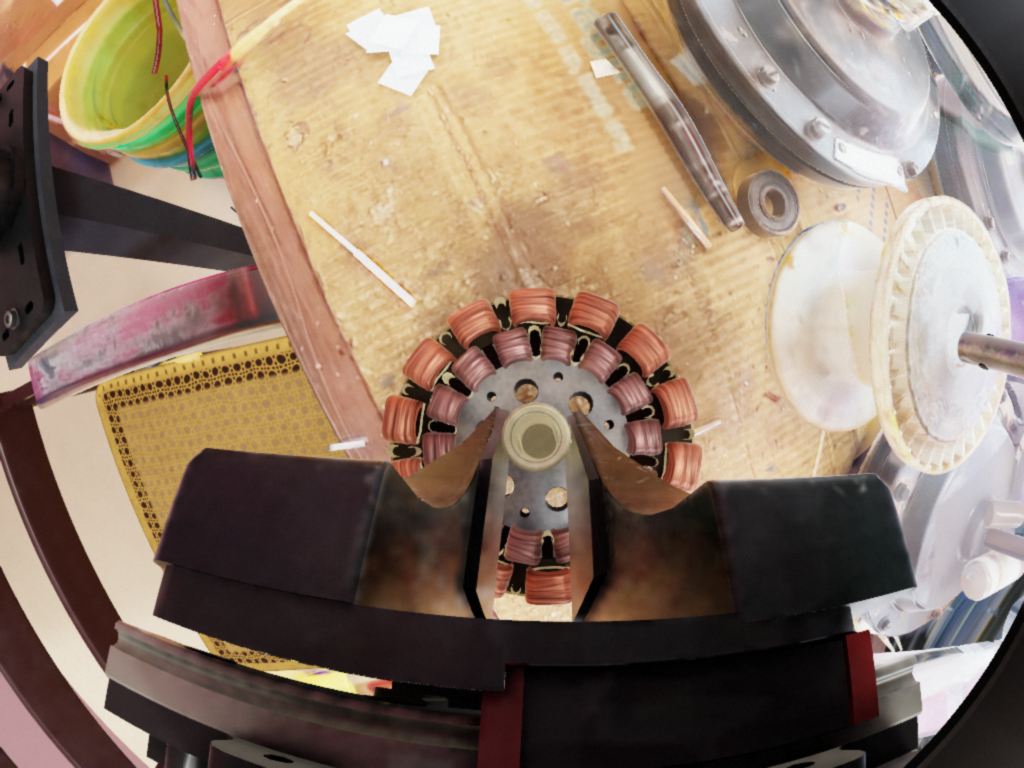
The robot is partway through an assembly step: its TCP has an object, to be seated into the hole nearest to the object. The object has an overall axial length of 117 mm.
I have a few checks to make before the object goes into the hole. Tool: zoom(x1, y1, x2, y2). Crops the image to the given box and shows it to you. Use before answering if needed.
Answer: zoom(864, 270, 1024, 430)
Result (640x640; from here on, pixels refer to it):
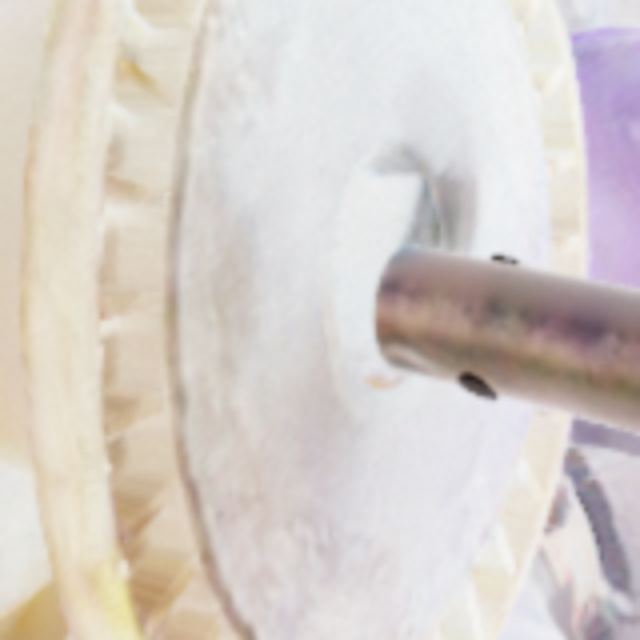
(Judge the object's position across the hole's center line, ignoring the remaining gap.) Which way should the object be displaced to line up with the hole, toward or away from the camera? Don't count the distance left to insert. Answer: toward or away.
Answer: away
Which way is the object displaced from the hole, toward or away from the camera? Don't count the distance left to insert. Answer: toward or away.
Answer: toward
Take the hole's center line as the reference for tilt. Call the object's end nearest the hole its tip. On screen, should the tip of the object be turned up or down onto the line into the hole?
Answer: down
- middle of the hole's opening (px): x=391, y=269
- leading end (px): x=402, y=306
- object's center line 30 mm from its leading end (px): x=607, y=353
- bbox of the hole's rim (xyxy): [335, 147, 442, 390]
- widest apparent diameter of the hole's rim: 244 px
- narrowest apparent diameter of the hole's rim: 105 px
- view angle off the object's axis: 57°
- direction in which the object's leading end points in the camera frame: [-0.02, -0.21, 0.98]
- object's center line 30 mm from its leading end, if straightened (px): x=614, y=336
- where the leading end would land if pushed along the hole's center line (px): x=379, y=303
